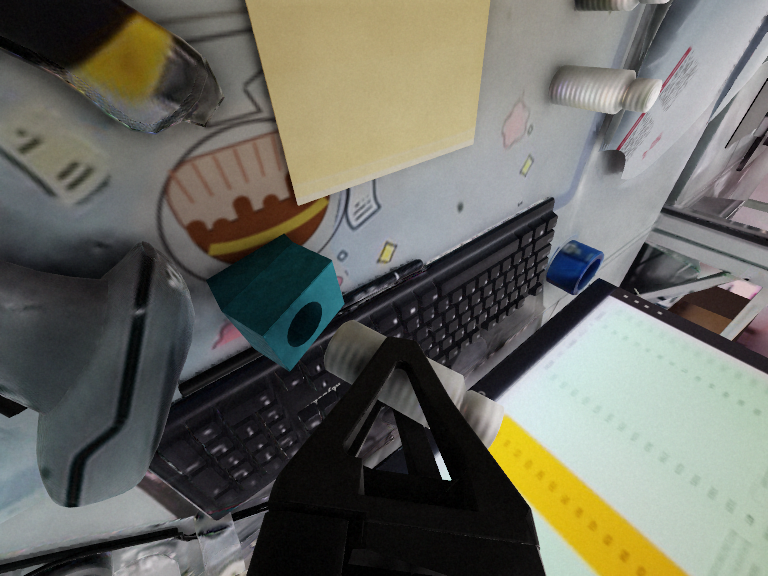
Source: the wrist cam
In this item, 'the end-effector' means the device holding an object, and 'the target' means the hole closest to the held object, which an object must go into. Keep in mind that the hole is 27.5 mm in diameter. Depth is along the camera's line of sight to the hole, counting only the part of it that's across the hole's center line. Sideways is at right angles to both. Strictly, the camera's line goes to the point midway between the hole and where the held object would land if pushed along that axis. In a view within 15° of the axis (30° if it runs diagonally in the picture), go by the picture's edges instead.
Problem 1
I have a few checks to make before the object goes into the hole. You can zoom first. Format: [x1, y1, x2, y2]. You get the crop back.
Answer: [140, 176, 540, 576]
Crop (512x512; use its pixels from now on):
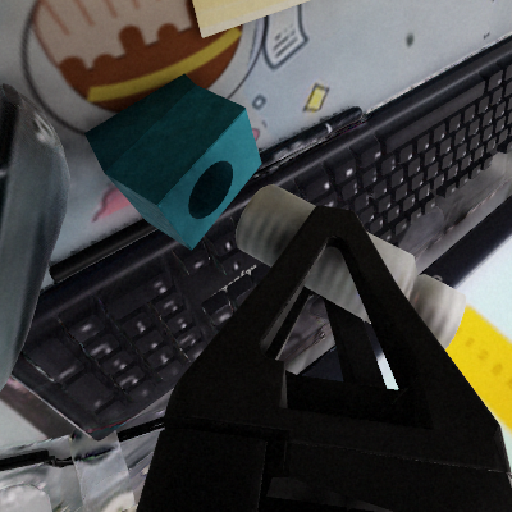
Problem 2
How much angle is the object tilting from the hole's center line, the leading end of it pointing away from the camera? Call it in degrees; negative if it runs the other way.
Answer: -6
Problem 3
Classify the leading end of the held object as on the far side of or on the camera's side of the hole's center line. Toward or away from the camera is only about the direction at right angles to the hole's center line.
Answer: camera's side
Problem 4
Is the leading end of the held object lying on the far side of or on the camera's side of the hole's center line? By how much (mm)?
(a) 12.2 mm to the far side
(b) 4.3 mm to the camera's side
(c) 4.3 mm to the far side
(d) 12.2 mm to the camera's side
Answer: d
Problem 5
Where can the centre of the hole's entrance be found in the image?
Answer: [212, 189]
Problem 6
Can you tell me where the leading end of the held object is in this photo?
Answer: [252, 214]
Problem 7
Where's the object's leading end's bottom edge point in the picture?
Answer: [235, 245]
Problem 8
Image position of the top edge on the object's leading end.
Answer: [269, 183]
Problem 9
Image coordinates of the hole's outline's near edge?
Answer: [196, 181]
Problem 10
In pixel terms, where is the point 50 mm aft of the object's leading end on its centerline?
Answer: [373, 278]
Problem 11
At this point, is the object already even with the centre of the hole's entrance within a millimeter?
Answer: no
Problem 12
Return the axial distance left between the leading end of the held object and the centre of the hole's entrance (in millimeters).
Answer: 27.5 mm
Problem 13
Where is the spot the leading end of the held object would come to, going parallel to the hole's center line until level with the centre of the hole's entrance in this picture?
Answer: [198, 183]
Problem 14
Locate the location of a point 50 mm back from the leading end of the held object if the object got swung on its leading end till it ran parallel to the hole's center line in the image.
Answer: [371, 281]
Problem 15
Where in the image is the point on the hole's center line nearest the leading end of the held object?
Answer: [263, 219]
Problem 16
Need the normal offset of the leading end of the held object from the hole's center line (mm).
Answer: 12.2 mm
